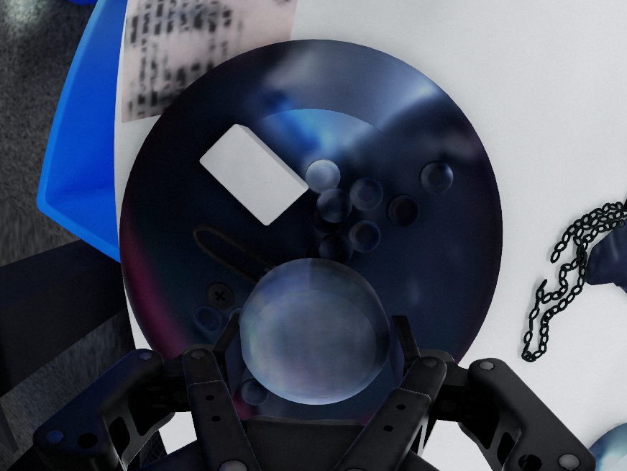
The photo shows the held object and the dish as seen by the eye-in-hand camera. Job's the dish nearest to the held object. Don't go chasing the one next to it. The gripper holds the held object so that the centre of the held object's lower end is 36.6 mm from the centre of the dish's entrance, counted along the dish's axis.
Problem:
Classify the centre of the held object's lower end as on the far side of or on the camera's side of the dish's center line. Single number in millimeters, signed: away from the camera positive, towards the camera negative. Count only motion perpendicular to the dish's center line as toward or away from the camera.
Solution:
10.4
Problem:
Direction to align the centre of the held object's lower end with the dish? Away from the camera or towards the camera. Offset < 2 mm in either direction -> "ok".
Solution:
Towards
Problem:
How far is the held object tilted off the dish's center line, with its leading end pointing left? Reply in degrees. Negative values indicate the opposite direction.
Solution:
1
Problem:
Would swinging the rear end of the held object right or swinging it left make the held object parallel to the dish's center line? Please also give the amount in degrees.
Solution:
Left, 1 degree
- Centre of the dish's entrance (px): [298, 271]
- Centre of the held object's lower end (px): [313, 324]
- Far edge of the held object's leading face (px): [295, 378]
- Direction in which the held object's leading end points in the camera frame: [-0.02, -0.07, 1.00]
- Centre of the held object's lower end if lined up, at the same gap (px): [288, 295]
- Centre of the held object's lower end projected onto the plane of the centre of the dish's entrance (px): [320, 295]
